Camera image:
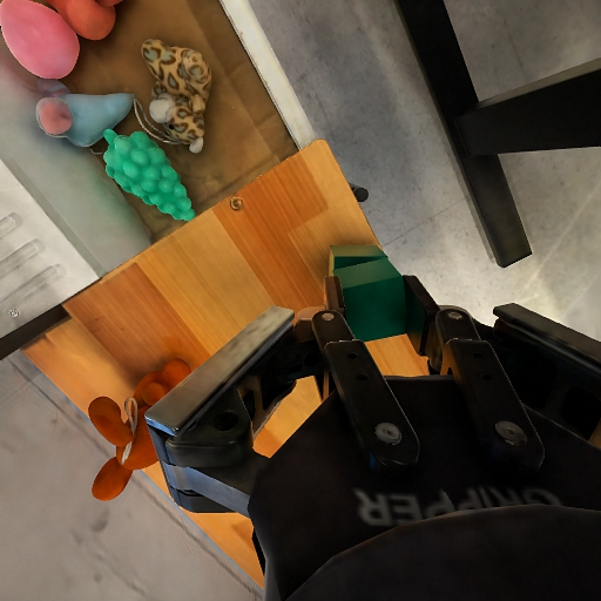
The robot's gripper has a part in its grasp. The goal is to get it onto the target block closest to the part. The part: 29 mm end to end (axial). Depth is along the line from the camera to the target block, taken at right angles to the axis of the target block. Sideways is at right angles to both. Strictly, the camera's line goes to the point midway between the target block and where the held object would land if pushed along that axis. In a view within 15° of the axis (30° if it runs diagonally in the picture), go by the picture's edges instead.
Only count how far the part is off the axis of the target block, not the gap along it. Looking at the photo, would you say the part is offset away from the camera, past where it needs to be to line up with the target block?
Yes
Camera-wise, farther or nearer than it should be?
Farther
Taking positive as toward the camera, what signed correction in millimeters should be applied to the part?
+1.8 mm
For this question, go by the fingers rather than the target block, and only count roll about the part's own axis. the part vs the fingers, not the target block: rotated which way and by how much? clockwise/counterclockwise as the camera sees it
counterclockwise, 12°
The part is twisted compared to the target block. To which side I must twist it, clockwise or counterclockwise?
Clockwise
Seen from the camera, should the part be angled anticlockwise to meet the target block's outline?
No
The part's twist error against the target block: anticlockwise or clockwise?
The twist error is anticlockwise.
